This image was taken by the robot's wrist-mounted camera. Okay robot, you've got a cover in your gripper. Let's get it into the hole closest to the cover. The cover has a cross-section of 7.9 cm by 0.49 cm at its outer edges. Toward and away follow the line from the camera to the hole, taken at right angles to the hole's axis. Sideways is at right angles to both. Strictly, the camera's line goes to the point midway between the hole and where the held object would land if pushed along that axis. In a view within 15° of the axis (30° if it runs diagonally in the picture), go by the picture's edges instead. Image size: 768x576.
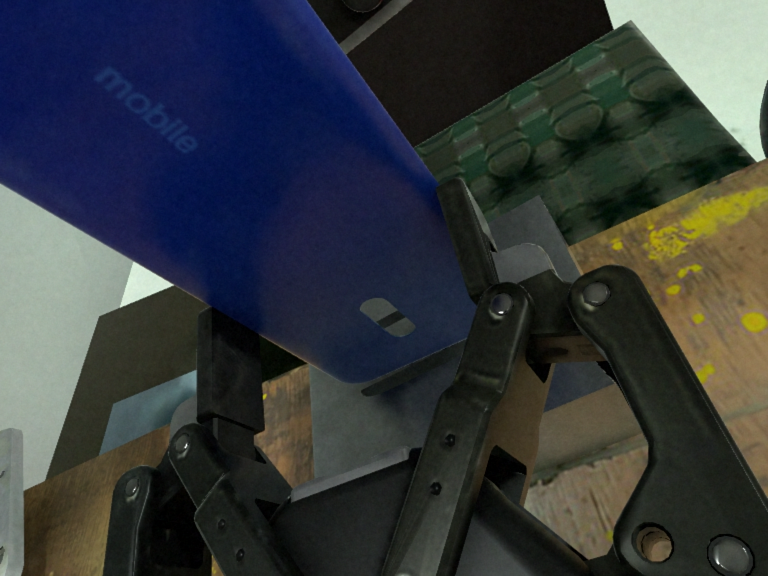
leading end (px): (432,350)
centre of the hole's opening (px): (445,356)
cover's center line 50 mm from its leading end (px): (365,293)
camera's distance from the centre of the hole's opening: 21.5 cm
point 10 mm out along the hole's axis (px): (432,344)
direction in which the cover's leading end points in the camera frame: [0.50, 0.45, 0.74]
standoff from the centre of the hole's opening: 0.0029 m
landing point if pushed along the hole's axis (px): (436,353)

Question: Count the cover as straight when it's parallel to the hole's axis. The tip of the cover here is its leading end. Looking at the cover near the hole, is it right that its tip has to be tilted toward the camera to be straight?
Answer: Yes

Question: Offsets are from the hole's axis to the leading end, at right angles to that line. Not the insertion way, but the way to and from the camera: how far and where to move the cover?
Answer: 4.1 mm closer to the camera

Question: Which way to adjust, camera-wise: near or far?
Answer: Near.

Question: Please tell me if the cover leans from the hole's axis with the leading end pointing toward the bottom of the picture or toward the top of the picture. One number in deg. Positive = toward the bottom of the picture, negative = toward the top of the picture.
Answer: -0.6

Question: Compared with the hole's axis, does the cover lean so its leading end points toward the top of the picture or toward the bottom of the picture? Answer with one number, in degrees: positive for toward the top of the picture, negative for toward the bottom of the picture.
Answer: +0.6

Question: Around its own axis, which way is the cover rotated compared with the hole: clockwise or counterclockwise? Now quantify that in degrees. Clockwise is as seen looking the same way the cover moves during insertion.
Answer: clockwise, 0.8°
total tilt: 5.9°
